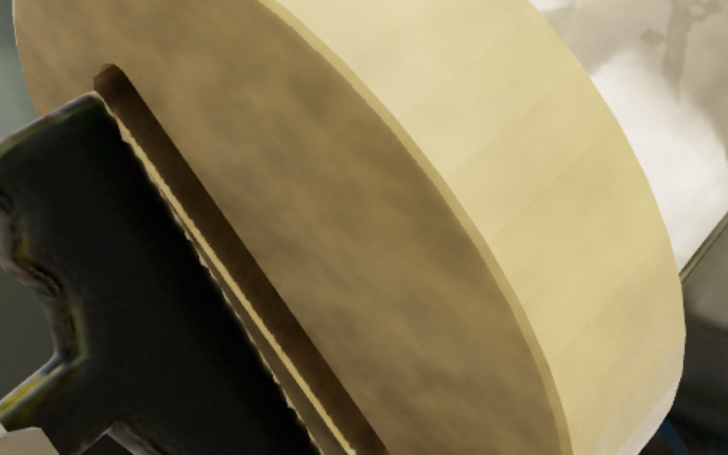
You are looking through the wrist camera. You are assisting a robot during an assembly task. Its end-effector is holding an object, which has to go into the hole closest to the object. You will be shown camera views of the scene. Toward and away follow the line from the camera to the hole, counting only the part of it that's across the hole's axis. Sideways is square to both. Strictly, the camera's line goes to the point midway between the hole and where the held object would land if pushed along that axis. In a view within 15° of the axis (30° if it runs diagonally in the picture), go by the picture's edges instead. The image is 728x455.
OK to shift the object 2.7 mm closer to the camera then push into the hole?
No. Tilt the object's back end 5 degrees farther from the camera, pivoting on its leading end. Roll it 6 degrees counterclockwise, as seen from its back end. Then make that move, and push it straight in.
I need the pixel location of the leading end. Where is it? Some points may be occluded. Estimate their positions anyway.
(217, 297)
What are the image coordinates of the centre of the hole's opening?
(241, 273)
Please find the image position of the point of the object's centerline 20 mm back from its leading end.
(128, 368)
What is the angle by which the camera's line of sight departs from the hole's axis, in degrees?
69
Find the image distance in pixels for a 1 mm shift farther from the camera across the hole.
2.1
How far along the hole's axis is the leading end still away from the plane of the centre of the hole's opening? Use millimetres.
5.3 mm
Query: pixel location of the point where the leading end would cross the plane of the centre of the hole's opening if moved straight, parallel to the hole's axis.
(239, 279)
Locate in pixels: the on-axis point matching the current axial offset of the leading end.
(219, 292)
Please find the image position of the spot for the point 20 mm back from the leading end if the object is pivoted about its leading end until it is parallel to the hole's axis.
(125, 370)
